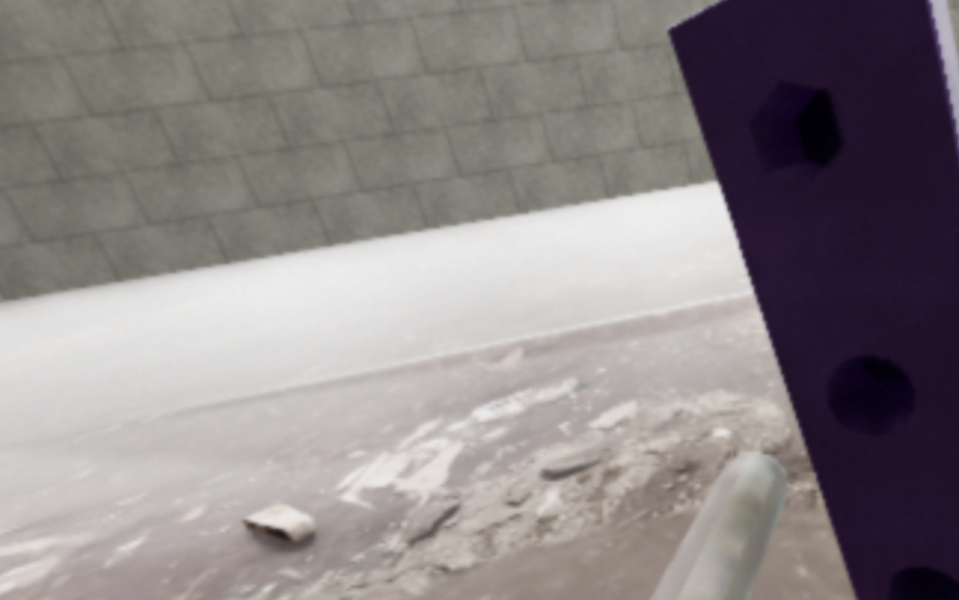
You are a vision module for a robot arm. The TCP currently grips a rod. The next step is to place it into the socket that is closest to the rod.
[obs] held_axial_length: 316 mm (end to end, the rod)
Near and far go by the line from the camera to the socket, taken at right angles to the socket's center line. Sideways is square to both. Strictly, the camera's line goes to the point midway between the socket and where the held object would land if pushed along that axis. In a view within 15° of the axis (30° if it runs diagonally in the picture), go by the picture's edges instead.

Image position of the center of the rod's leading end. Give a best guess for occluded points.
[760, 470]
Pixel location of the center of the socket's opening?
[869, 396]
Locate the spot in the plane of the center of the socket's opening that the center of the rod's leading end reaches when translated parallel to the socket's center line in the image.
[818, 382]
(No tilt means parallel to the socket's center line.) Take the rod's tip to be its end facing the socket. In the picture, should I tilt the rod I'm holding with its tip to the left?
No
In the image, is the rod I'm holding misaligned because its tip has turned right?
No
